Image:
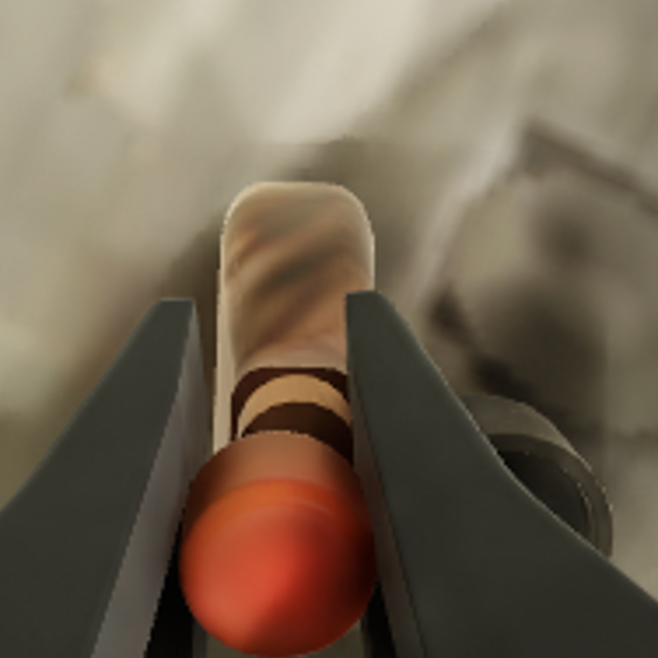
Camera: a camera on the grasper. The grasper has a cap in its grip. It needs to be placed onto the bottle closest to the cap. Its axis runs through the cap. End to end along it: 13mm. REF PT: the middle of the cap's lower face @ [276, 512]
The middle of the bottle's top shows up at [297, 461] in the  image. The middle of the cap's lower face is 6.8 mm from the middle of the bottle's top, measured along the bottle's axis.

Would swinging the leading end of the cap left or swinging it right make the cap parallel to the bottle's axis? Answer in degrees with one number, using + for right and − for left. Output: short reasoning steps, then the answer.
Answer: Leading end at [276, 512]
10 mm back along its center line: [277, 559]
If it were straight, that would be at [276, 559]
The difference has a component of 1.9 px right
At about 16.26 px/mm, that's 1.9 / 16.26 = 0.1 mm
Its rear end leans asin(0.1 / 10) = 1° that way, so its leading end points left
Answer: +1

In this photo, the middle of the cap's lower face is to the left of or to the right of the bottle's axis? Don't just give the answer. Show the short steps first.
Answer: Leading end at [276, 512], bottle at [297, 461]
Gap along the axis ≈ 6.8 mm
Pushed straight on, it lands at [277, 485]
Its miss has a component of 20.7 px left
Scale that way ≈ 13.68 px/mm
Offset = 20.7 / 13.68 = 1.5 mm
Answer: Left

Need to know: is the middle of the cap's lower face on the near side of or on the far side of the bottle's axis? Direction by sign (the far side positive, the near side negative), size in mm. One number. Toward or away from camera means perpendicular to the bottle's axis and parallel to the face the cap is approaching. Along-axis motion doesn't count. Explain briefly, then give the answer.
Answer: Leading end at [276, 512], bottle at [297, 461]
Gap along the axis ≈ 6.8 mm
Pushed straight on, it lands at [277, 485]
Its miss has a component of 24.6 px to the far side
Scale that way ≈ 12.74 px/mm
Offset = 24.6 / 12.74 = 1.9 mm
Answer: +1.9

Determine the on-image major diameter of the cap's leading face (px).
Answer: 184

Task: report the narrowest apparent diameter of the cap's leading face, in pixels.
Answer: 168
